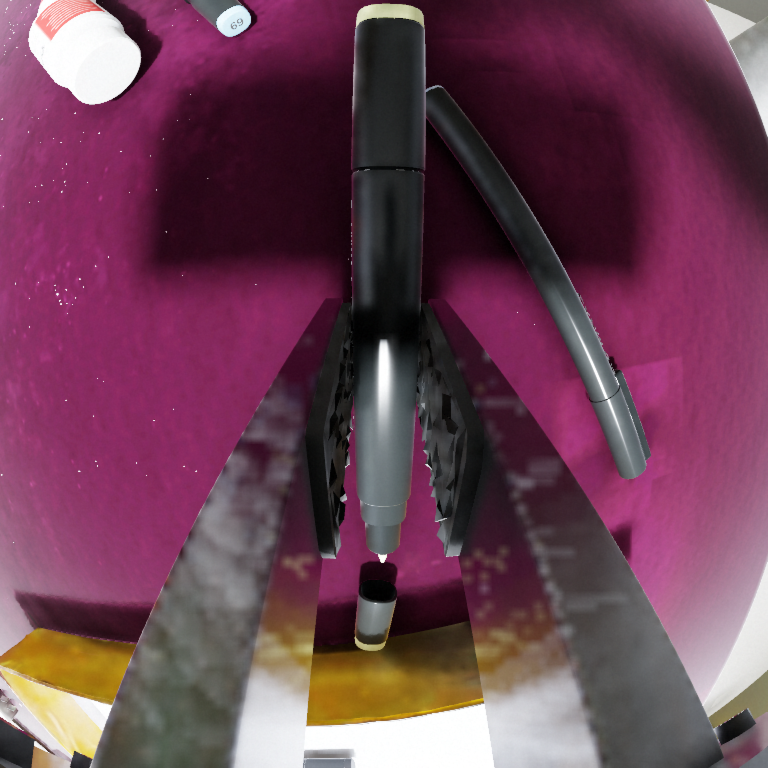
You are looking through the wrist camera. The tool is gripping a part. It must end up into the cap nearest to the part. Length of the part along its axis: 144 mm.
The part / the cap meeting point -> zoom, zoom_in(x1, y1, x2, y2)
zoom_in(270, 460, 480, 670)
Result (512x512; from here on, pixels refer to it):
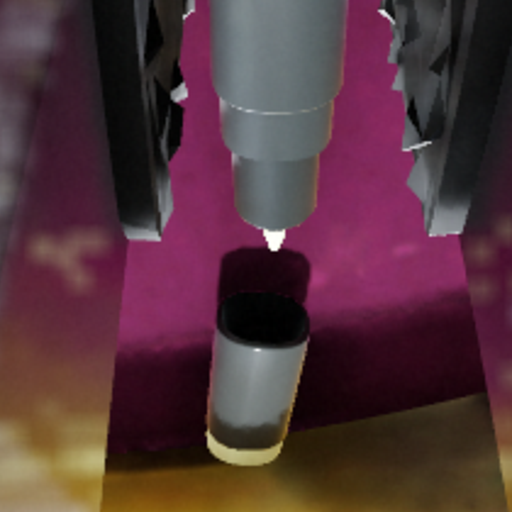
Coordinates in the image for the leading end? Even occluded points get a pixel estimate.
[274, 247]
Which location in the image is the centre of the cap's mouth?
[263, 317]
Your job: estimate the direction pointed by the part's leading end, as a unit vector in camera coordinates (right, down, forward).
[-0.01, 0.92, 0.39]
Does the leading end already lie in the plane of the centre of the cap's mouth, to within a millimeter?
no
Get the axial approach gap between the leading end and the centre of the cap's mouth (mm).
17.4 mm
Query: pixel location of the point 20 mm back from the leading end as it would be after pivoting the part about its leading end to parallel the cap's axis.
[294, 113]
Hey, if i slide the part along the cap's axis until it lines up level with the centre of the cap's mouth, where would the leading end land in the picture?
[258, 346]
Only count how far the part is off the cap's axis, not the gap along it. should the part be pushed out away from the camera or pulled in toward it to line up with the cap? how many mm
pushed out away from the camera, 6.8 mm
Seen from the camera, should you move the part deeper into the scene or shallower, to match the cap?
Deeper
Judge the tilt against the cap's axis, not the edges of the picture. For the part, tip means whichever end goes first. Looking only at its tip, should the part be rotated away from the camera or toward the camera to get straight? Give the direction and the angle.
Toward the camera, 15°
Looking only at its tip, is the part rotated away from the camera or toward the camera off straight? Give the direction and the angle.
Away from the camera, 15°
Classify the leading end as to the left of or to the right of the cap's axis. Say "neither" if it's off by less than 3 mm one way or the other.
neither
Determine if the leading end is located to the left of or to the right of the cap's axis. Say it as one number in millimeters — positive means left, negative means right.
0.1
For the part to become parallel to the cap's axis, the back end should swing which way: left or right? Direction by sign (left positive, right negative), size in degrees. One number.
-5
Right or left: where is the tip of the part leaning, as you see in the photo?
right
